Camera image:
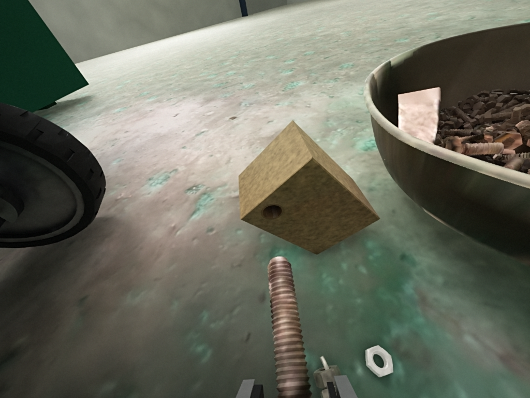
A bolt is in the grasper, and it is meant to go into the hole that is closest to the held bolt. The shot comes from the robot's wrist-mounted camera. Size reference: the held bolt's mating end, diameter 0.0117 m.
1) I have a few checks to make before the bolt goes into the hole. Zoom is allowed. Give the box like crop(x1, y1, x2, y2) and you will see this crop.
crop(160, 100, 410, 350)
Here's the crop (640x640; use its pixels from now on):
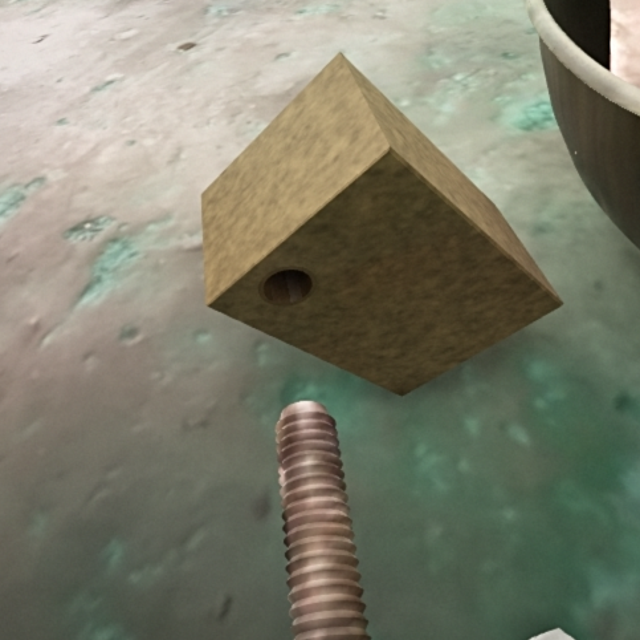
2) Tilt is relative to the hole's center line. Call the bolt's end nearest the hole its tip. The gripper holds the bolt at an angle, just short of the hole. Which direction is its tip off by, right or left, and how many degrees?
Right, 3 degrees
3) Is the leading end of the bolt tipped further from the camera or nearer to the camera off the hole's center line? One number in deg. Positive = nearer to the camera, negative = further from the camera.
-1
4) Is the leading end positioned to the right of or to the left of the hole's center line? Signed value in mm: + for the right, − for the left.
-1.7
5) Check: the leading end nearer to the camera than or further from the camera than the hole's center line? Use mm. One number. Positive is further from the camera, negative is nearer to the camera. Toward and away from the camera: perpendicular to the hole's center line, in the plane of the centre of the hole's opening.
-3.8
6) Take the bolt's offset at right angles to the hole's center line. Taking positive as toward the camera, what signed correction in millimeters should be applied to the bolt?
-3.8 mm
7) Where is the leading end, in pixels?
(303, 413)
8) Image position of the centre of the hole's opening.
(287, 286)
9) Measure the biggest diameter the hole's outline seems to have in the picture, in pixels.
50 px
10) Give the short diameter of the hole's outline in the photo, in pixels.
33 px
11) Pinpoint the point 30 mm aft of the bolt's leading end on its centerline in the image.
(325, 593)
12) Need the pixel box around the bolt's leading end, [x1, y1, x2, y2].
[278, 399, 329, 425]
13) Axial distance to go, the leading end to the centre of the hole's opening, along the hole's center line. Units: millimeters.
36.0 mm
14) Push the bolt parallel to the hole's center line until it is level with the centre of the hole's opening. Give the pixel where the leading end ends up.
(279, 278)
